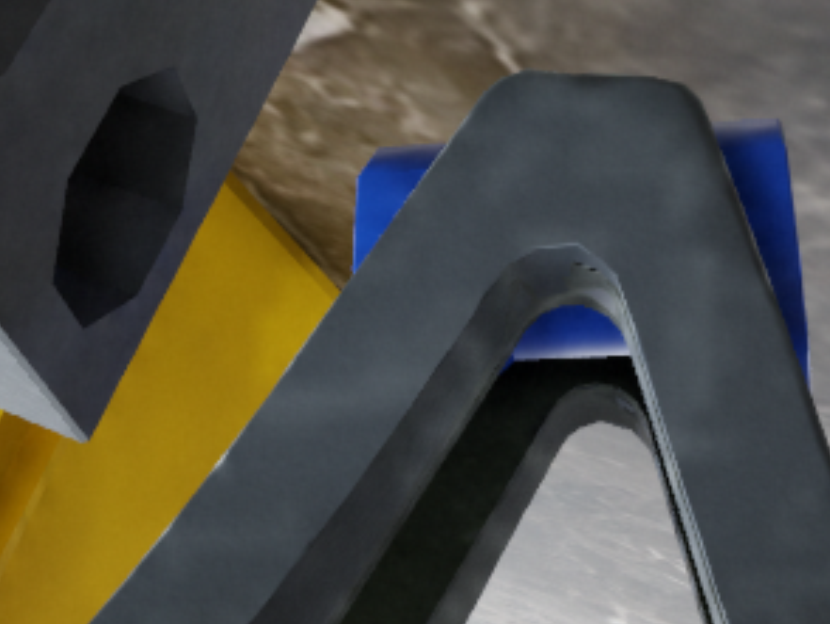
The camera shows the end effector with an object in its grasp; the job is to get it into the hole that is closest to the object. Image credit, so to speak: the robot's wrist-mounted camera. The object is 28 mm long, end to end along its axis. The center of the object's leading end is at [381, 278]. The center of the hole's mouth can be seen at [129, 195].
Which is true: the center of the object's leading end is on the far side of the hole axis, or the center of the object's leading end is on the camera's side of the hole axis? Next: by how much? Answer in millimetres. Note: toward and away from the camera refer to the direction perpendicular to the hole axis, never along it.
far side, 5 mm
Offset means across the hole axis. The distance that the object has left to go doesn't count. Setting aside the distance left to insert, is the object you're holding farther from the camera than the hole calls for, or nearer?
Farther
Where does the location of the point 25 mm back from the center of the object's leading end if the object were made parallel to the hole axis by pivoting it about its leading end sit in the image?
[735, 401]
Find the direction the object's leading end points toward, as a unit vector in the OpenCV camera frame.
[-0.96, 0.10, 0.25]
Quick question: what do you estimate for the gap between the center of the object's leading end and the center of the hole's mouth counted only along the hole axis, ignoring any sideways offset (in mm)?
18 mm
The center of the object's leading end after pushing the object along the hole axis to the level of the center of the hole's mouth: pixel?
[159, 201]
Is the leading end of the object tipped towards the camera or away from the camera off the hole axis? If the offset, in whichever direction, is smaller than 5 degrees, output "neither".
neither
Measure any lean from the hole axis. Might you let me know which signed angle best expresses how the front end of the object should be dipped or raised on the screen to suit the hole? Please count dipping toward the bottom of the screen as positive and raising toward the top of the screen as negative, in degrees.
-22°
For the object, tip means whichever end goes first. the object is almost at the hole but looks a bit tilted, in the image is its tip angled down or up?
its tip is angled down.
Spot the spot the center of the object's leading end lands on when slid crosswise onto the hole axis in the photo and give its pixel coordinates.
[358, 276]
